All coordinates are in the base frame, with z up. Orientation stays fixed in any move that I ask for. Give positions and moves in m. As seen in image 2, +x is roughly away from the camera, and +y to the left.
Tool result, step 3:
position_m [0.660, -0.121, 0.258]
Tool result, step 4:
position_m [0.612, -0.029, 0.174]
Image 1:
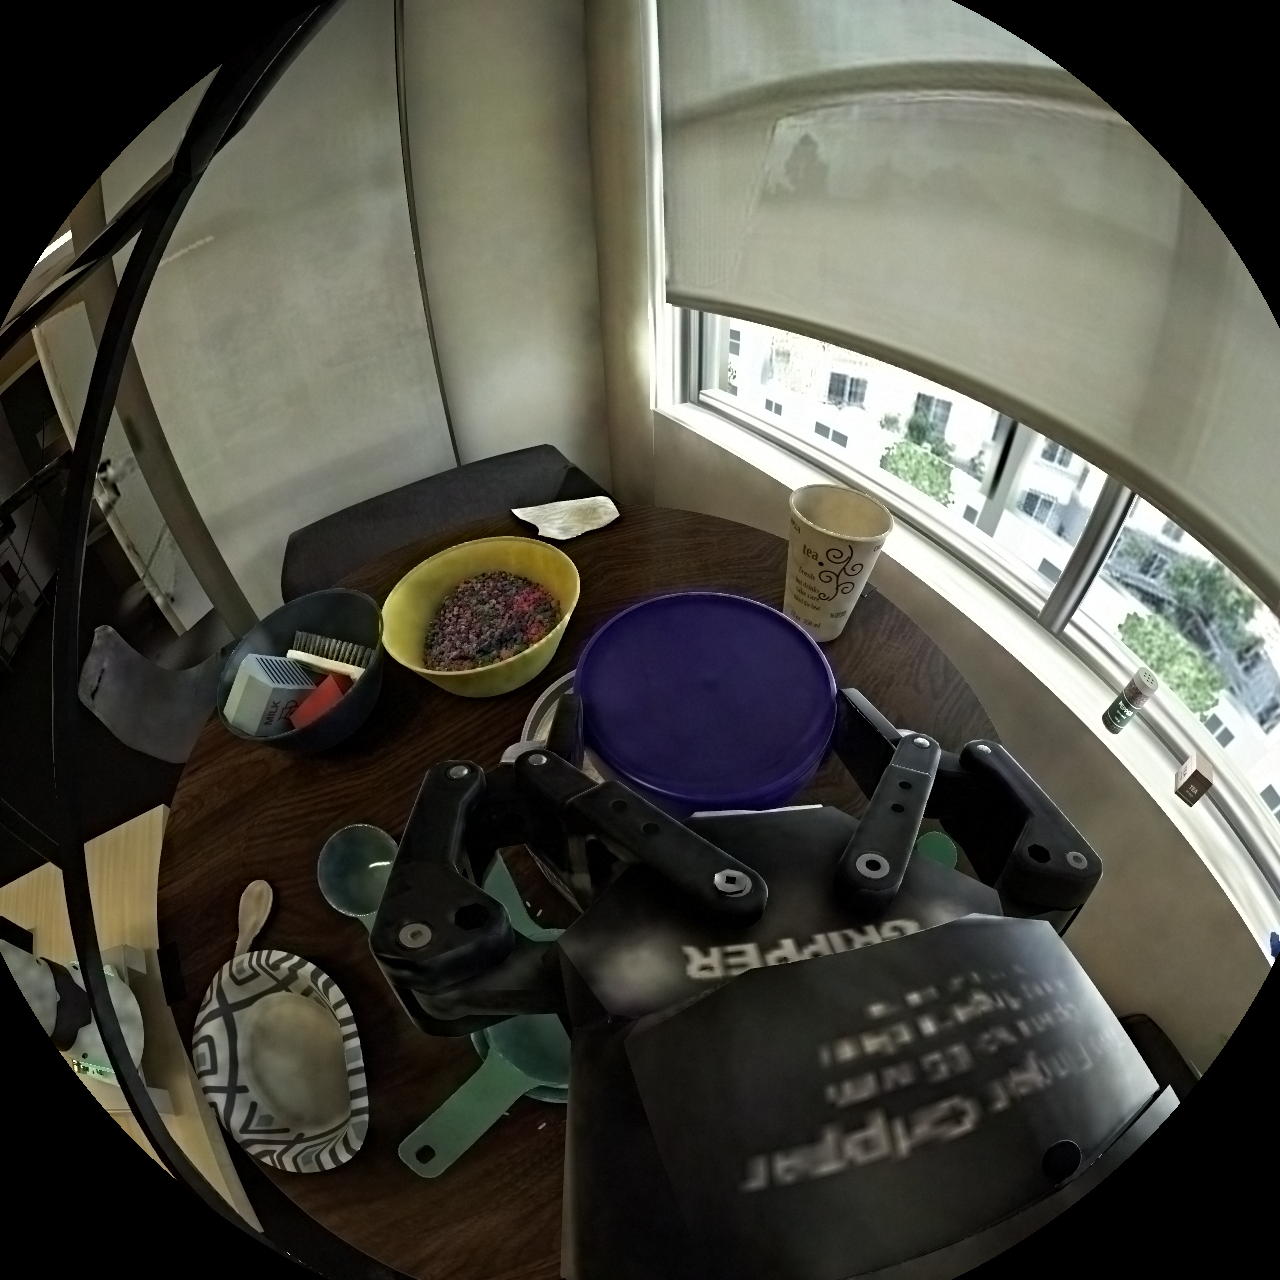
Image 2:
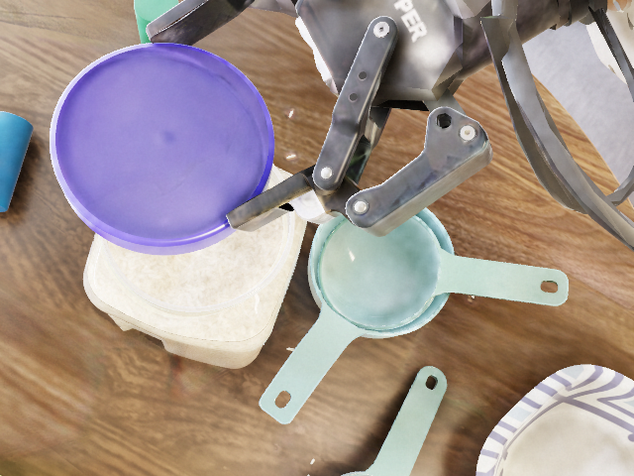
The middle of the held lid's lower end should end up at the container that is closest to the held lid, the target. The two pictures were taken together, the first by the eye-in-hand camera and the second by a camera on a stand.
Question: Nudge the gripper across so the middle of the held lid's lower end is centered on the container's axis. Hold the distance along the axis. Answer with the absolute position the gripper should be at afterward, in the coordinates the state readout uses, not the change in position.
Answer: [0.586, -0.041, 0.174]

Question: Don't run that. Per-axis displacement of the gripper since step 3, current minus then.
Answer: [-0.048, 0.092, -0.084]
